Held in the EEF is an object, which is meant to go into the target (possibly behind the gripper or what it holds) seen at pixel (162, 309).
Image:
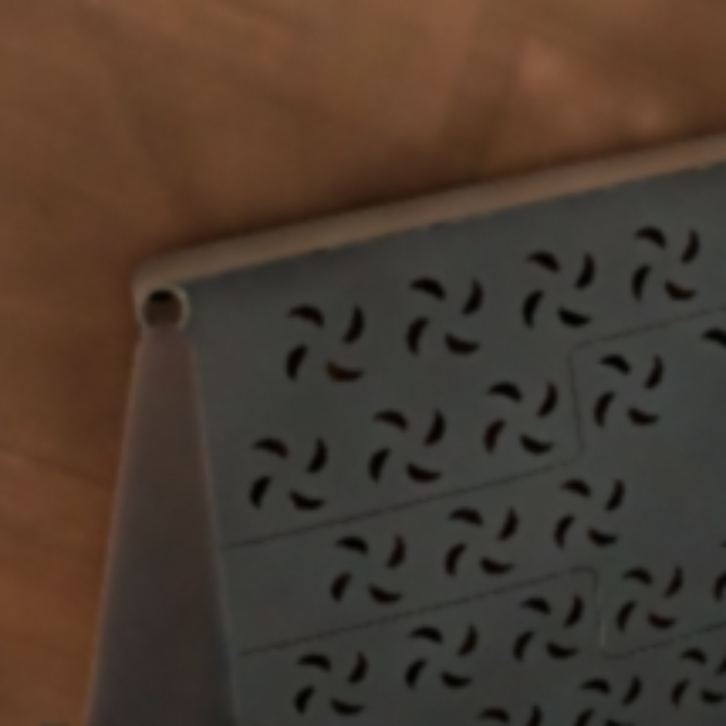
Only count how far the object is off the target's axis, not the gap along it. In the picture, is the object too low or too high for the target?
It's too low in the picture.
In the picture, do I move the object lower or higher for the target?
Move it higher in the picture.
